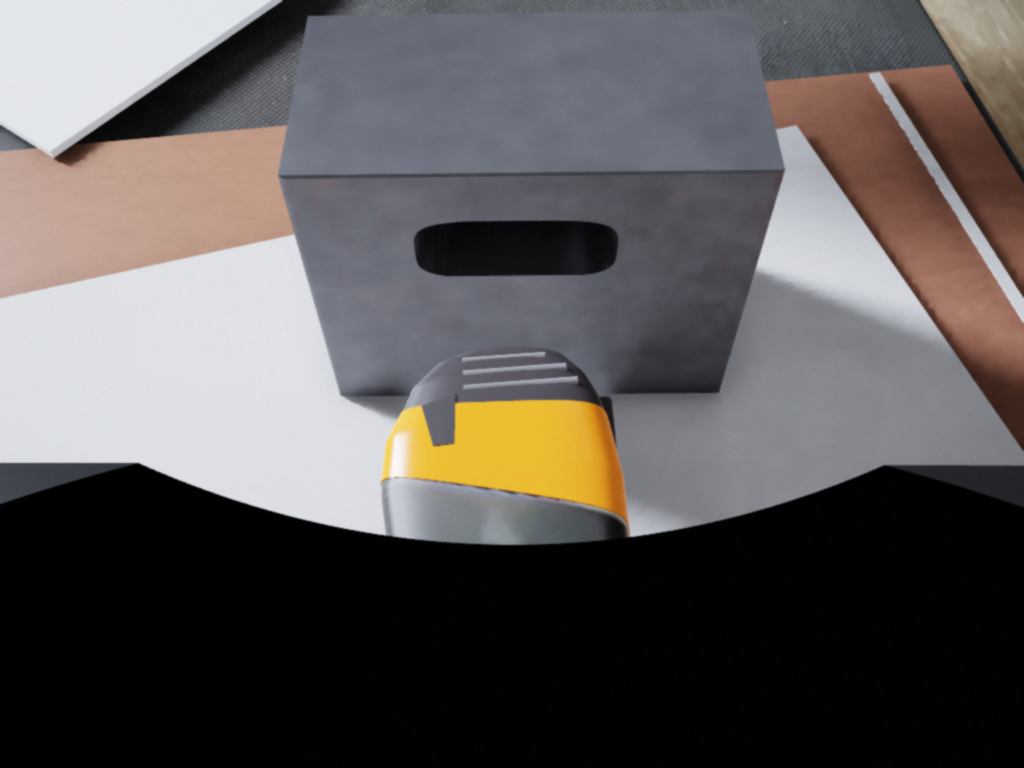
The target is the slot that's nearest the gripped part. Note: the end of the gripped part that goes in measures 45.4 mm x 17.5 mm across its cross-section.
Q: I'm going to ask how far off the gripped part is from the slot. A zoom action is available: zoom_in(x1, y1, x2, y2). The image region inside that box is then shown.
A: zoom_in(290, 200, 730, 640)
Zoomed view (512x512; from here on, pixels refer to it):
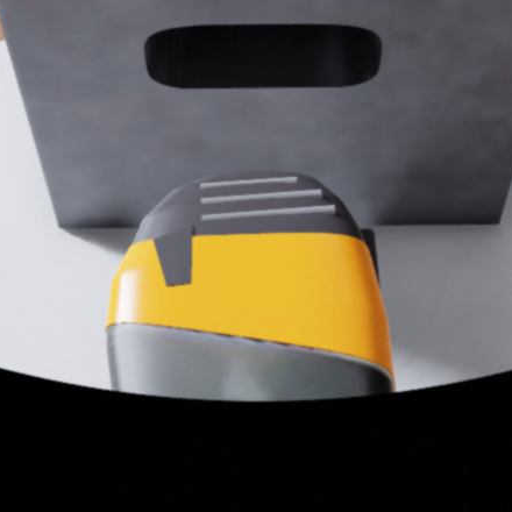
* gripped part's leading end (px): (247, 191)
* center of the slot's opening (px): (263, 57)
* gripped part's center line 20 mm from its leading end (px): (248, 288)
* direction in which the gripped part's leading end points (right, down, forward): [-0.02, -0.81, 0.58]
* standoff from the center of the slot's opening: 35 mm

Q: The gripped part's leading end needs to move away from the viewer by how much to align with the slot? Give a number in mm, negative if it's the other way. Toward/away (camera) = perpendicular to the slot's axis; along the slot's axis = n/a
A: 4

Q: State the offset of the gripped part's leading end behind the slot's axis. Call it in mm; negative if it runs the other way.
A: -4

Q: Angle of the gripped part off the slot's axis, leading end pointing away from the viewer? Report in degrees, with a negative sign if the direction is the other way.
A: 1

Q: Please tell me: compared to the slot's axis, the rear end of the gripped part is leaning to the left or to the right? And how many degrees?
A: 1° right

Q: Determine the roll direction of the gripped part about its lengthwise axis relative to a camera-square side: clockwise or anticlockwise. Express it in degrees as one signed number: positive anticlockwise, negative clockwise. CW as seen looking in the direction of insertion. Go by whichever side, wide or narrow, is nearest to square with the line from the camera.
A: 9

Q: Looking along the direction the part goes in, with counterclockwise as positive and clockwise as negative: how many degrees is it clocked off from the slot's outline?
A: 8°

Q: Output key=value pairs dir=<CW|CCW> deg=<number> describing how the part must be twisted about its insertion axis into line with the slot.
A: dir=CW deg=8
